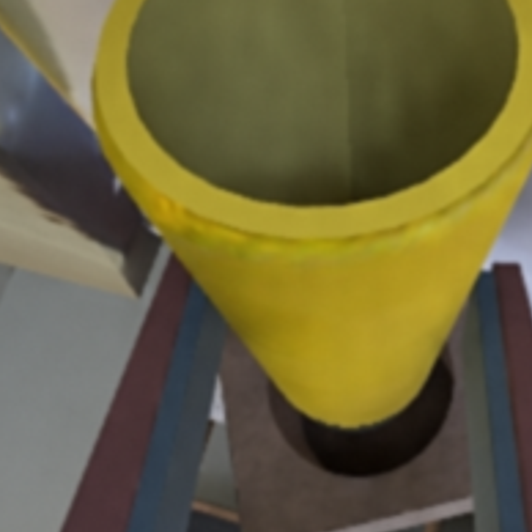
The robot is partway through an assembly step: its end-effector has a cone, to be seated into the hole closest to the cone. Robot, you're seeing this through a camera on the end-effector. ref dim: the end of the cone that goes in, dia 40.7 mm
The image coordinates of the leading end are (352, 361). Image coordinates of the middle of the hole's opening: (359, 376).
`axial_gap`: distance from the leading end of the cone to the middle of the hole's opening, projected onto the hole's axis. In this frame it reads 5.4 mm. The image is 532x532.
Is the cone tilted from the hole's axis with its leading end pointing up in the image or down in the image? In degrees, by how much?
Down, 6°
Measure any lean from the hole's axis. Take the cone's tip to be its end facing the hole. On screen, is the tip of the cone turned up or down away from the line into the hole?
down
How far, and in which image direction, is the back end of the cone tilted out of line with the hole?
6° to the right
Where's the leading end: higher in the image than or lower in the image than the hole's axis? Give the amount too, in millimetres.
Higher, 2.3 mm
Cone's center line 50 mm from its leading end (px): (343, 271)
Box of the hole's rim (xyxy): [267, 286, 453, 476]
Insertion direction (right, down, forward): [0.15, 0.43, 0.89]
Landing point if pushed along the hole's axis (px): (355, 366)
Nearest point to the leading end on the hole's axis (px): (355, 371)
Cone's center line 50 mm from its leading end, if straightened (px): (312, 299)
